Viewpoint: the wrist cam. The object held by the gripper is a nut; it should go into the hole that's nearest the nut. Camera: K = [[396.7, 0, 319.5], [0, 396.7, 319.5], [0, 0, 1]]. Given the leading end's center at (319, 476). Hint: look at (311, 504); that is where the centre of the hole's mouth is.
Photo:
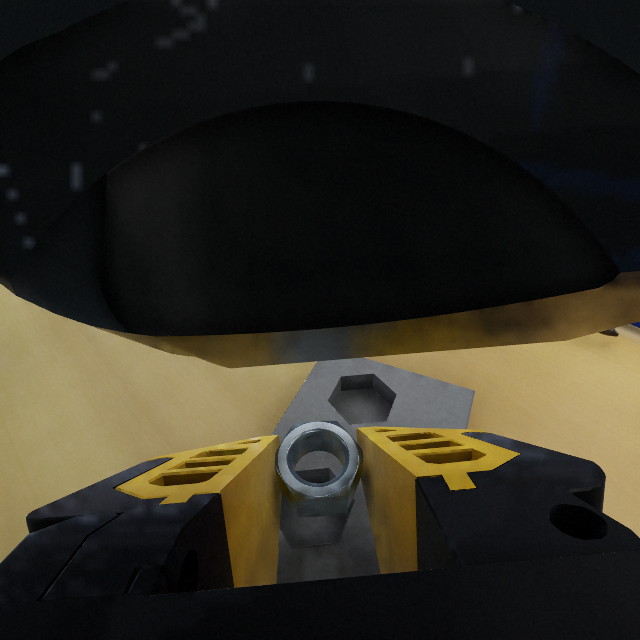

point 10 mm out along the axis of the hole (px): (310, 489)
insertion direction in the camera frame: [0.04, 0.76, 0.65]
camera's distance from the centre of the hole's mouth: 13.8 cm

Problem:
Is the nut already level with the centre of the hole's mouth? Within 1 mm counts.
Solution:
no
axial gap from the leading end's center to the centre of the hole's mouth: 18 mm
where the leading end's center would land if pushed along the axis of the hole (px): (321, 504)

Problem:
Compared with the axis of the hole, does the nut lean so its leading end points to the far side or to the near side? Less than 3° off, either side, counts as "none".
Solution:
none
